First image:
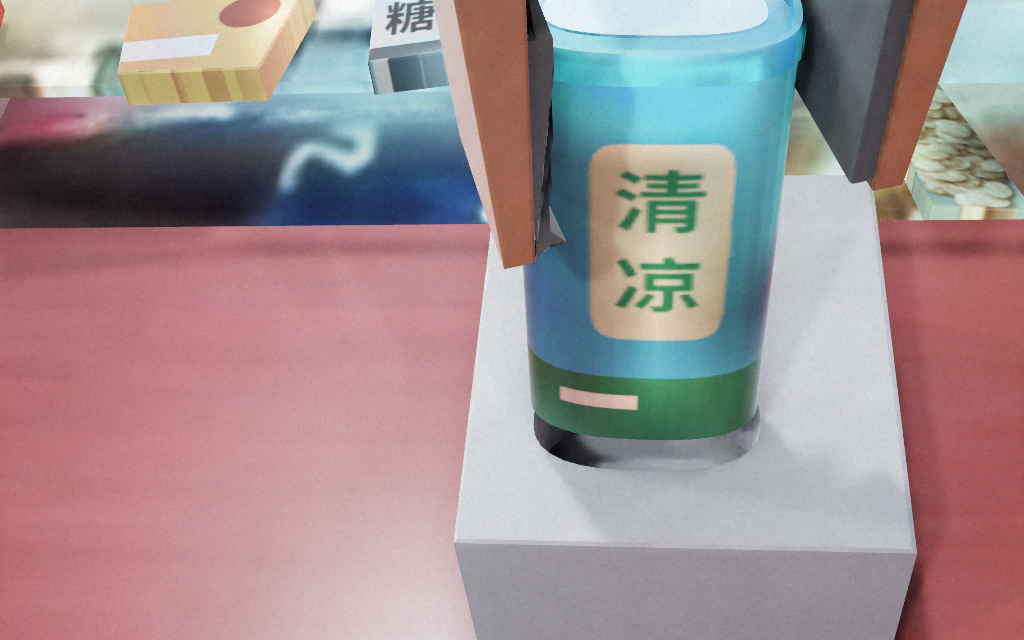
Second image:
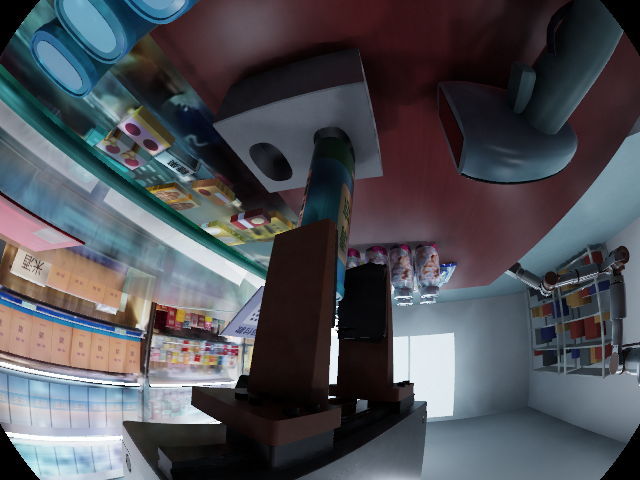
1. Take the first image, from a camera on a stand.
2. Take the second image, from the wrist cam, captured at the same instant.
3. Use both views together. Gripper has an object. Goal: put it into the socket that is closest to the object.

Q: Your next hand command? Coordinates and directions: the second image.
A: Swing the object's back end 5.8° to the right, pivoting on its leading end. Then slide it straight in.
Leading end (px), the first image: (643, 392)
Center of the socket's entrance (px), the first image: (645, 418)
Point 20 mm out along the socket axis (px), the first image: (644, 348)
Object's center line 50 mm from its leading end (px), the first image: (649, 167)
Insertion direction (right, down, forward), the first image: [0.09, 0.63, 0.77]
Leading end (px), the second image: (335, 160)
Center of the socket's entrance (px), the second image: (335, 150)
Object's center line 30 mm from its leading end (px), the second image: (329, 203)
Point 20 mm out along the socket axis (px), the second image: (335, 176)
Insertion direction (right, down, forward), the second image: [0.04, -0.92, 0.39]
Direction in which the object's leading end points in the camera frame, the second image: [0.14, -0.91, 0.40]
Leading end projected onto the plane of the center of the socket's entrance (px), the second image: (335, 151)
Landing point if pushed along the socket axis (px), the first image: (643, 418)
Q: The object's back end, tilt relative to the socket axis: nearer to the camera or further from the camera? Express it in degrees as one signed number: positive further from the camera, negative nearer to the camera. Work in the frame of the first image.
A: 5.4
